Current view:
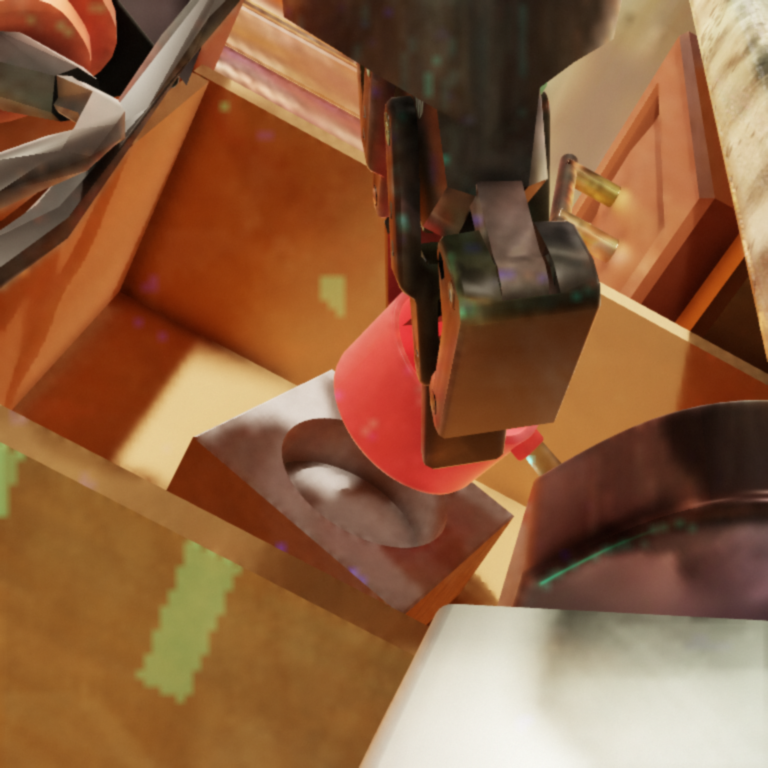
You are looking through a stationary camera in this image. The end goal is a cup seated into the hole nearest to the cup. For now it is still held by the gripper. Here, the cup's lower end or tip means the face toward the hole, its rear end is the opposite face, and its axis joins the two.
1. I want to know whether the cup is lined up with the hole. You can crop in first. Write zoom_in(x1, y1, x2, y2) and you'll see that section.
zoom_in(230, 260, 610, 640)
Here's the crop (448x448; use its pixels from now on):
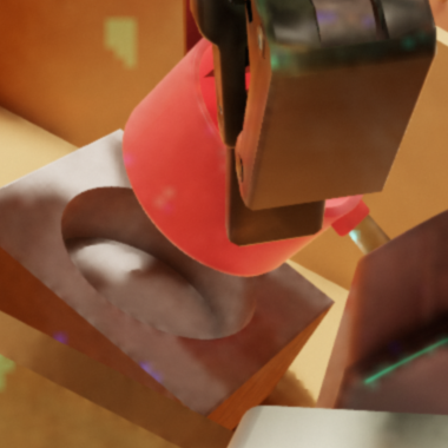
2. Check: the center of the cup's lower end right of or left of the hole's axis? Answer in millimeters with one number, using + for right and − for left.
0
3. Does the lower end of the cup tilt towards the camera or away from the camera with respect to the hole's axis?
away
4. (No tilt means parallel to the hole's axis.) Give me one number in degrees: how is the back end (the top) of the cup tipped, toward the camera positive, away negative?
+7°
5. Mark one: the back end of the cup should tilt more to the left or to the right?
left
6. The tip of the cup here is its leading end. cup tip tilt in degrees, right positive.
-13
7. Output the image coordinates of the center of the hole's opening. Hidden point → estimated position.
[160, 259]
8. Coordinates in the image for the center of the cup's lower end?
[203, 190]
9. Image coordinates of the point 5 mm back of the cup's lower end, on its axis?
[215, 179]
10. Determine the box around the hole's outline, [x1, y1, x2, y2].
[61, 186, 255, 339]
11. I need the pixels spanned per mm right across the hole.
3.9
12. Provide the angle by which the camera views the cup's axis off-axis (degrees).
54°
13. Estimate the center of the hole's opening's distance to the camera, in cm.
37.3 cm
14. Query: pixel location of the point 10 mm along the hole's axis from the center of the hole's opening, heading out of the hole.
[177, 231]
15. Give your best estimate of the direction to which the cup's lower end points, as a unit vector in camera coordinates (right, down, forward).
[-0.59, 0.56, 0.58]
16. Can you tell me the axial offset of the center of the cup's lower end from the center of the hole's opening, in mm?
24 mm
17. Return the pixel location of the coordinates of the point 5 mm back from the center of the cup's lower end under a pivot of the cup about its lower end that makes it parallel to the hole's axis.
[212, 175]
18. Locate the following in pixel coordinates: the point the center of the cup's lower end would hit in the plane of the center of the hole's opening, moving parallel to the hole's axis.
[160, 259]
